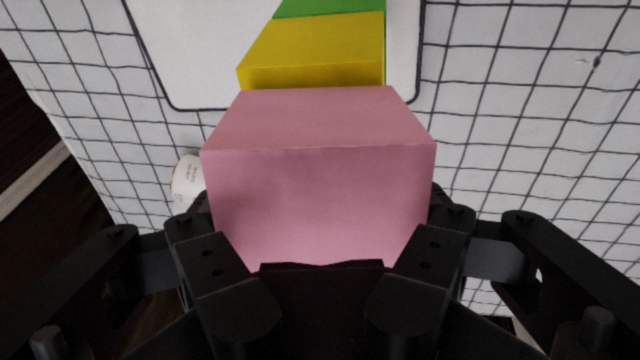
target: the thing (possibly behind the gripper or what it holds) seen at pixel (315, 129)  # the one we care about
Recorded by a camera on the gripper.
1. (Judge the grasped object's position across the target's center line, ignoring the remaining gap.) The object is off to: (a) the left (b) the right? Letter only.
b

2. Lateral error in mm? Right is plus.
4.9 mm

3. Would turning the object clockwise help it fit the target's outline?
No.

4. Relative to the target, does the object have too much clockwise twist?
Yes.

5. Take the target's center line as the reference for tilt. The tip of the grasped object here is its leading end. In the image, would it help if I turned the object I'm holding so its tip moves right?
Yes

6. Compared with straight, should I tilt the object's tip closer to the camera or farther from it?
Closer to the camera.

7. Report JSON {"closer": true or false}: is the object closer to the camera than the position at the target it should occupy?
{"closer": false}

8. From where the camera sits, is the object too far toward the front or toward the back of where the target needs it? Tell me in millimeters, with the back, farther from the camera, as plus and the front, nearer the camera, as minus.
+4.7 mm

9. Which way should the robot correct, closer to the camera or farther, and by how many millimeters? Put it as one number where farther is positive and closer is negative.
-4.7 mm
